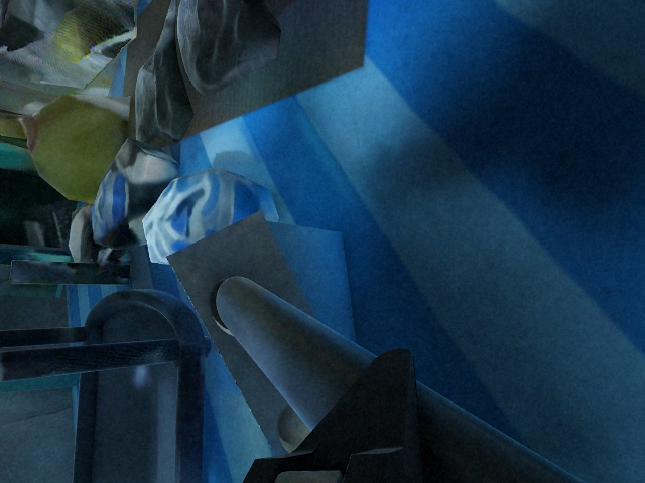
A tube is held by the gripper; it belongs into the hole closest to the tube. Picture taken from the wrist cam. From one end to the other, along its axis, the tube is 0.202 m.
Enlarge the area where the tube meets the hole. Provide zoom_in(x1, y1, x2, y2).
zoom_in(210, 220, 410, 420)
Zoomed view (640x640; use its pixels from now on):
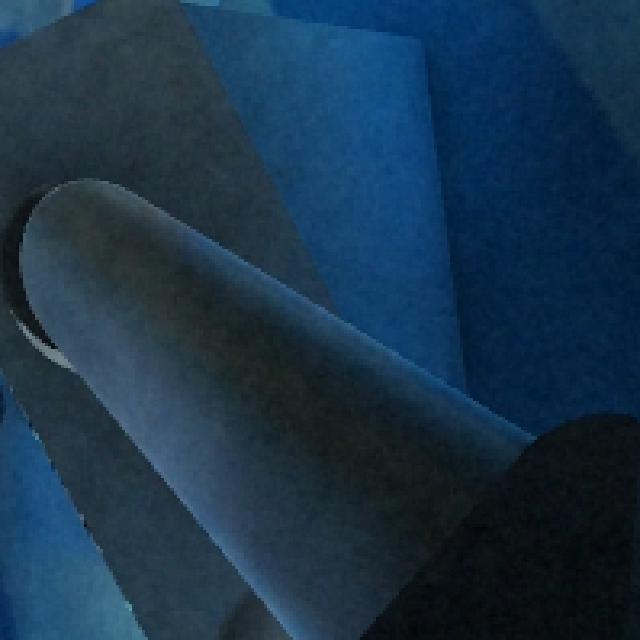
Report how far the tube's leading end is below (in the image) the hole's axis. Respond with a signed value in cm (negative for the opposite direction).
-0.2
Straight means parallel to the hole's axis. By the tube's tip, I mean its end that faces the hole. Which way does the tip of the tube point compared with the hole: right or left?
Left
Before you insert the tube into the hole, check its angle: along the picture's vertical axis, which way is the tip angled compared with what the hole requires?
Up
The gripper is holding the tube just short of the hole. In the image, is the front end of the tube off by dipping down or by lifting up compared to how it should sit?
up
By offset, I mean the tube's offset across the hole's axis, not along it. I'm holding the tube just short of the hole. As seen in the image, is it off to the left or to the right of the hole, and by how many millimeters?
To the right, 2 mm
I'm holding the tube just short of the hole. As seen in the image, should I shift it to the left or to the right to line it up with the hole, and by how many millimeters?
To the left, 2 mm
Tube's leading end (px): (107, 278)
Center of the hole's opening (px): (84, 279)
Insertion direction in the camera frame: [-0.31, 0.05, 0.95]
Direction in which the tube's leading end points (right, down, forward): [-0.42, -0.07, 0.90]
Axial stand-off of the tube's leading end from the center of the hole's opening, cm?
Unclear when looking along the axis: roughly 0.2 to 2.5 cm. A side view would help.
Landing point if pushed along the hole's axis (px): (95, 268)
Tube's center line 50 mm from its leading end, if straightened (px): (161, 323)
